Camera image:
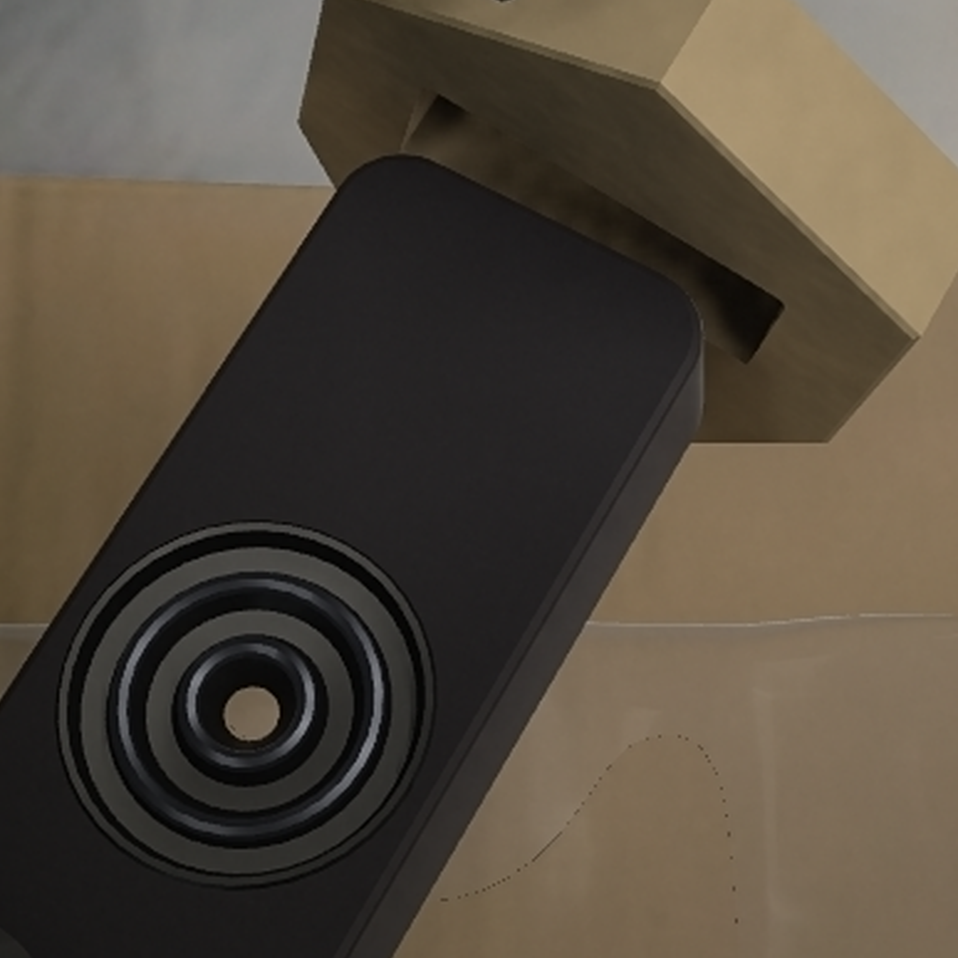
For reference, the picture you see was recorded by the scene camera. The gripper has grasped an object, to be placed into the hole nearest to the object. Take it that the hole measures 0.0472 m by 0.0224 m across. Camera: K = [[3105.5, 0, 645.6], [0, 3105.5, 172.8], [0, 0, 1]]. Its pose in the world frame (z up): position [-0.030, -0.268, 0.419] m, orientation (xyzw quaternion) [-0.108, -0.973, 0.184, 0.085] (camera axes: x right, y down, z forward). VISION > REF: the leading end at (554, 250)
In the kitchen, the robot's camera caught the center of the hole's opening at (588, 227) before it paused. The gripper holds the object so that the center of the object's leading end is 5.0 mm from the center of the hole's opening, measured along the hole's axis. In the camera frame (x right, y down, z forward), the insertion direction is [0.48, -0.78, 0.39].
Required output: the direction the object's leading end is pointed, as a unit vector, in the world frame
[-0.68, -0.73, -0.02]
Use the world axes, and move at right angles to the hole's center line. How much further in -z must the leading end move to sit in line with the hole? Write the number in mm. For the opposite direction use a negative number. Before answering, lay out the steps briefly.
Move right ≈ 1.9 mm, along [-0.72, 0.68, -0.10]
Move away from the camera ≈ 1.4 mm, along [0.07, -0.07, -0.99]
z: 1.9 × -0.1 + 1.4 × -0.99 = -1.6 mm
So: 1.6
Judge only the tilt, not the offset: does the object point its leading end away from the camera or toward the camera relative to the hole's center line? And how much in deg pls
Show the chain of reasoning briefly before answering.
If it were straight, the object would be seen about 69° from end-on
It's seen about 68° from end-on
Its rear end leans 69 - 68 = 1° toward the camera, so its leading end points away from the camera
So: Away, 1°
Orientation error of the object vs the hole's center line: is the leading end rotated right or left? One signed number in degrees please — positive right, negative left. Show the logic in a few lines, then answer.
Leading end at (554, 250)
50 mm back along its center line: (319, 625)
If it were straight, that would be at (318, 627)
The difference has a component of 0.3 px left
At about 9.53 px/mm, that's 0.3 / 9.53 = 0.0 mm
Its rear end leans asin(0.0 / 50) = 0° that way
So: 0
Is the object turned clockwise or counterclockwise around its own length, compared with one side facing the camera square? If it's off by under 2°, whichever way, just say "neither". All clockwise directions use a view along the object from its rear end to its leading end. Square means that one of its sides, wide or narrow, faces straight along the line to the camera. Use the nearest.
Counterclockwise
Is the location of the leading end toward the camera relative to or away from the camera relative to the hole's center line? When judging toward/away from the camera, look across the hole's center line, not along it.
Toward
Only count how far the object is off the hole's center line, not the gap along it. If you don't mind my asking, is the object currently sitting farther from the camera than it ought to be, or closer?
closer
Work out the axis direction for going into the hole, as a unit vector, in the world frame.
[-0.69, -0.73, 0.00]
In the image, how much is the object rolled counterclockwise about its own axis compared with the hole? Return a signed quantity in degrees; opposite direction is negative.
12
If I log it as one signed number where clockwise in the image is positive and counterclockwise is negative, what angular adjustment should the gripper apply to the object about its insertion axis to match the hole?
12°
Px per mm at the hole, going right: 8.9
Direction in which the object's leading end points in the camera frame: [0.48, -0.78, 0.41]
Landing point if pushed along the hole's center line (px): (576, 214)
